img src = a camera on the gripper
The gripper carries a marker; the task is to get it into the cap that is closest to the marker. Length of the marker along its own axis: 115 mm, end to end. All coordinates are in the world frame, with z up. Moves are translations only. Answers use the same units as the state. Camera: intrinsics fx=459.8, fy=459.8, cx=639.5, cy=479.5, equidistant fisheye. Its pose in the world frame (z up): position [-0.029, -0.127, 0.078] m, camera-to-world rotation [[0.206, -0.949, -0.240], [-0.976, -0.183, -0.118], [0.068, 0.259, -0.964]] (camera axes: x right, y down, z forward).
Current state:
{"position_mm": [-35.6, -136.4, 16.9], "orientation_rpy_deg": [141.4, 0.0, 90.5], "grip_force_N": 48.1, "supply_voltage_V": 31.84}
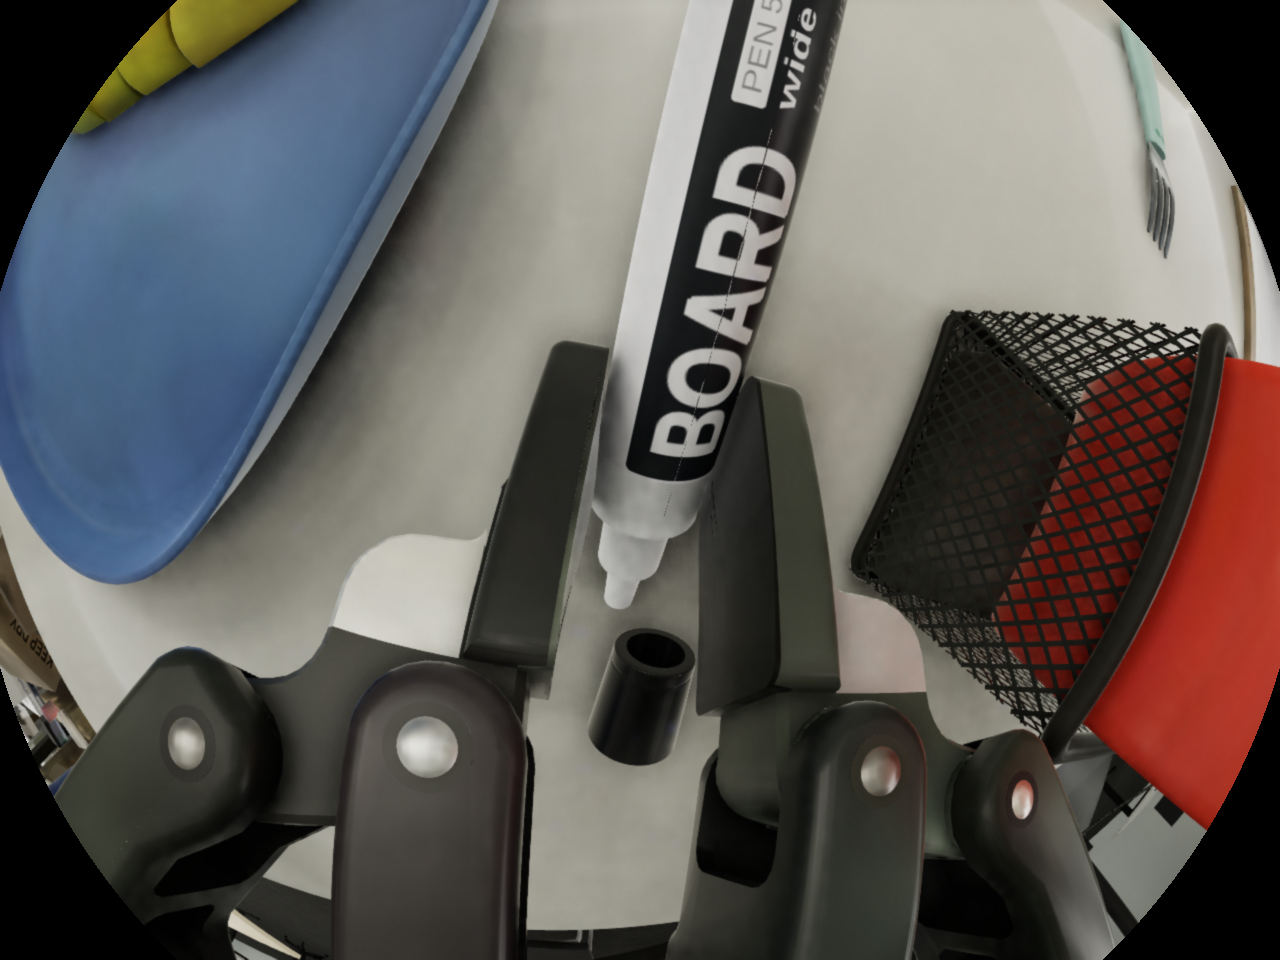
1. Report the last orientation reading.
[141.4, 0.0, 90.5]
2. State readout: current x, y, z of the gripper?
[-35.6, -136.4, 16.9]
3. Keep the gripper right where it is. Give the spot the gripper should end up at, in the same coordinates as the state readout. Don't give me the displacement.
[-35.6, -136.4, 16.9]
